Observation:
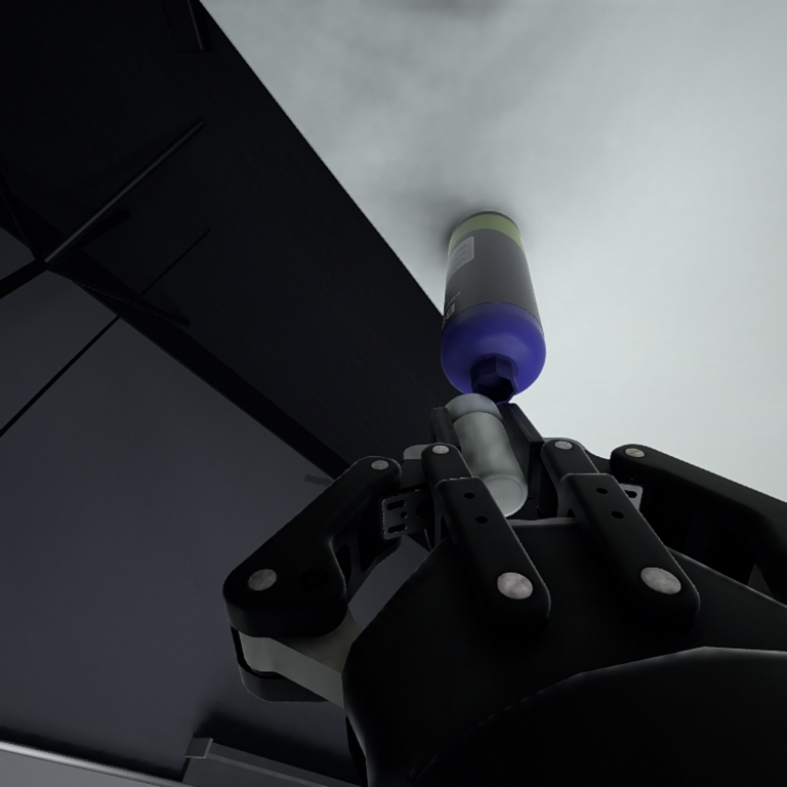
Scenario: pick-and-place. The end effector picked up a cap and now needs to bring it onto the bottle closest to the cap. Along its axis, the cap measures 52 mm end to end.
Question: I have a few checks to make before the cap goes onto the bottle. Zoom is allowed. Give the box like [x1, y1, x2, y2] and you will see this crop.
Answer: [350, 320, 610, 580]
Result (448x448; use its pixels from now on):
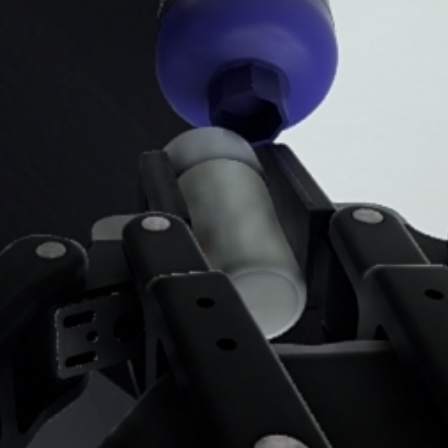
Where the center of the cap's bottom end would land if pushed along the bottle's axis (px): (205, 130)
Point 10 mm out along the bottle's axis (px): (250, 147)
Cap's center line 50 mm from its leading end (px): (255, 300)
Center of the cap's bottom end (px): (205, 172)
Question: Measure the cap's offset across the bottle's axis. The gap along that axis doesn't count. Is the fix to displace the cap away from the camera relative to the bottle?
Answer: No
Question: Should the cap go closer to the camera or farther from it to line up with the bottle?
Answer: Closer
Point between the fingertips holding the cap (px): (211, 184)
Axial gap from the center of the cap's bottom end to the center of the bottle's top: 15.4 mm
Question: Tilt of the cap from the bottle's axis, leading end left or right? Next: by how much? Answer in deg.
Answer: Left, 11°
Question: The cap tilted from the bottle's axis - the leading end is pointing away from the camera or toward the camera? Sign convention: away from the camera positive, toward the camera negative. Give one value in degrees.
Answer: 17
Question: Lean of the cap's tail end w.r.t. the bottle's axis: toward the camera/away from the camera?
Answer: Toward
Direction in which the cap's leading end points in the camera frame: [-0.02, -0.41, 0.91]
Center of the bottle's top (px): (248, 120)
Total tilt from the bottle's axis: 20°
